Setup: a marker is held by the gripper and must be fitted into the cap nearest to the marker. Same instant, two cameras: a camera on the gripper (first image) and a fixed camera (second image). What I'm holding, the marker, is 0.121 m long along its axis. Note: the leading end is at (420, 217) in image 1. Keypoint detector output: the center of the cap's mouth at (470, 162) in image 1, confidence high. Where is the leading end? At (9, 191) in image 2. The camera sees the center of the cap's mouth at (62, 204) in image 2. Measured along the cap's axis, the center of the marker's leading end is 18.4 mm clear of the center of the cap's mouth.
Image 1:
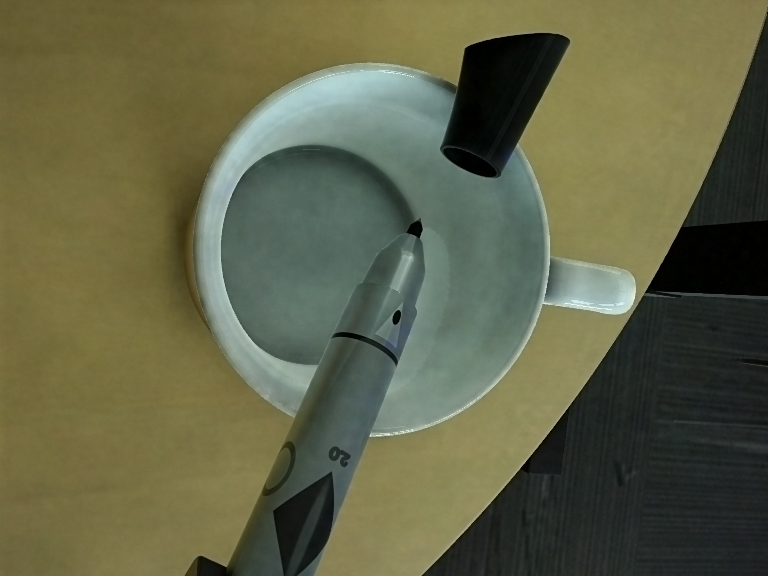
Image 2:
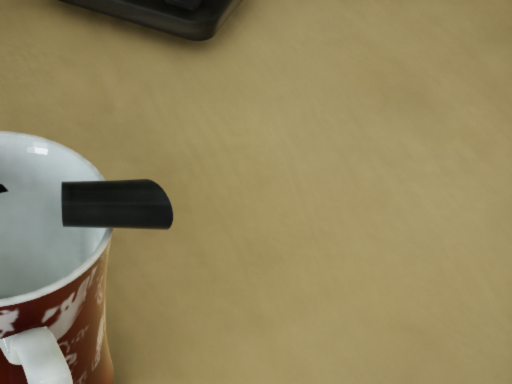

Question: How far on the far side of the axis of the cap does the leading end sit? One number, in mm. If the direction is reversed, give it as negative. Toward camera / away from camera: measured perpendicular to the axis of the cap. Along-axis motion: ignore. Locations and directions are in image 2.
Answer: +2.9

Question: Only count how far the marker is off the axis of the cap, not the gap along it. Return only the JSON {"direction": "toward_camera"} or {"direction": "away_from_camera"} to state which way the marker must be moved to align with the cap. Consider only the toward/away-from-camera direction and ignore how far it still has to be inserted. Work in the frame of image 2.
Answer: {"direction": "toward_camera"}

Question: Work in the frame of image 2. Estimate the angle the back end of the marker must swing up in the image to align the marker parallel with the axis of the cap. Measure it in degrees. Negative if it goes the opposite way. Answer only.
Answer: -18.2

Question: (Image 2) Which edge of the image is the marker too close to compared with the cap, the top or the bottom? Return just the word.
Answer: top

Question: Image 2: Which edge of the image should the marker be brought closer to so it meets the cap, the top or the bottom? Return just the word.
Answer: bottom

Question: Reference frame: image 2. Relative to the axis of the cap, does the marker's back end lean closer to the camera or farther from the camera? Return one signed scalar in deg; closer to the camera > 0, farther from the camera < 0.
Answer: +12.3

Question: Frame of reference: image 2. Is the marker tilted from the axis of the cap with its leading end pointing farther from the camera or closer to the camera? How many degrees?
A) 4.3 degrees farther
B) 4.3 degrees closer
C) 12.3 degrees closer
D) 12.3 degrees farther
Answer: D
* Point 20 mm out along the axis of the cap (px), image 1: (433, 235)
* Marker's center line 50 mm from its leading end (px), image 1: (339, 408)
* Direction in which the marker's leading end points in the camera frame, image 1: [0.35, -0.82, 0.46]
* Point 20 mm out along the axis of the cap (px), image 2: (4, 205)
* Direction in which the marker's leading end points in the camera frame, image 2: [0.91, 0.30, 0.30]
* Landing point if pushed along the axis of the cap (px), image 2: (62, 190)
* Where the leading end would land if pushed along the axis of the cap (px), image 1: (454, 149)
